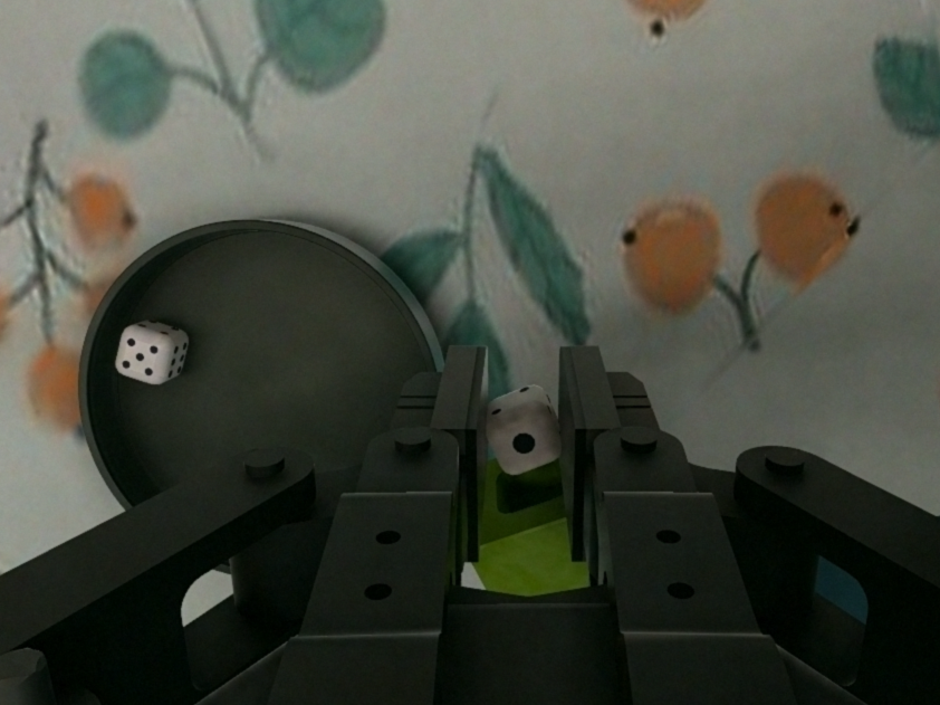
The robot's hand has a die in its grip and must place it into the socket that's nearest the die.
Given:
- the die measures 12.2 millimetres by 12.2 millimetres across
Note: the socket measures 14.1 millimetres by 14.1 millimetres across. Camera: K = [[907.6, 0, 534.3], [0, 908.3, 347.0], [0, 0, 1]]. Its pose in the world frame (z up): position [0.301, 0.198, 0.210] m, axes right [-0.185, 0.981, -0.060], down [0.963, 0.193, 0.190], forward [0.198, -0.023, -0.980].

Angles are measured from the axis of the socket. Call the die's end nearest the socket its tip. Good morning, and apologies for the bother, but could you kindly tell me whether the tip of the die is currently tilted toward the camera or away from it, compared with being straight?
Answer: Toward

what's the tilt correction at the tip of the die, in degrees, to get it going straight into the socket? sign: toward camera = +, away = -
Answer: -9.9°

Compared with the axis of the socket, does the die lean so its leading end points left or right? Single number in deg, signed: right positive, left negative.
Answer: 0.0

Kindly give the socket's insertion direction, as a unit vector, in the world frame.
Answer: [0.81, 0.49, -0.32]

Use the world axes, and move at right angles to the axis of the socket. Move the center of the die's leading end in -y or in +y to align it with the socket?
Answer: -y

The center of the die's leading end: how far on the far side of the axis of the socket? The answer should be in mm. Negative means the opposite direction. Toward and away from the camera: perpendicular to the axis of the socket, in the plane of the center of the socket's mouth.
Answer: -2.8

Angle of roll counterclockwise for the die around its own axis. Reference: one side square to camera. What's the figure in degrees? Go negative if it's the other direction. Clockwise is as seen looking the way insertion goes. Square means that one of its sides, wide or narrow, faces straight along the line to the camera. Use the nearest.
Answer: -9.4

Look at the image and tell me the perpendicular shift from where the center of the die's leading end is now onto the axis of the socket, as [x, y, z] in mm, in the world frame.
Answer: [1.2, -3.3, -2.1]

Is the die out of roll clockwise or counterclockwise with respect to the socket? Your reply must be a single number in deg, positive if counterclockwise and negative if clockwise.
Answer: 1.1

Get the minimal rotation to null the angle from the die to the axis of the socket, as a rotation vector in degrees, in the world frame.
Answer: [-6, 8, -2]

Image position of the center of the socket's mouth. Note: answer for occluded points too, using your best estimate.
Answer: (531, 482)

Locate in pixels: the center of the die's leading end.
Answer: (536, 457)

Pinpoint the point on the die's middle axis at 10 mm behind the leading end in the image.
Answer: (515, 410)

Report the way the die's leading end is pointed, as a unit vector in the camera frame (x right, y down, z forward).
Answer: [0.39, 0.87, 0.30]

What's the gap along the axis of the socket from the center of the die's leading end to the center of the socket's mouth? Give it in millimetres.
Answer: 6.4 mm

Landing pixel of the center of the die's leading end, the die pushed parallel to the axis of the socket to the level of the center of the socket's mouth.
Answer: (548, 483)
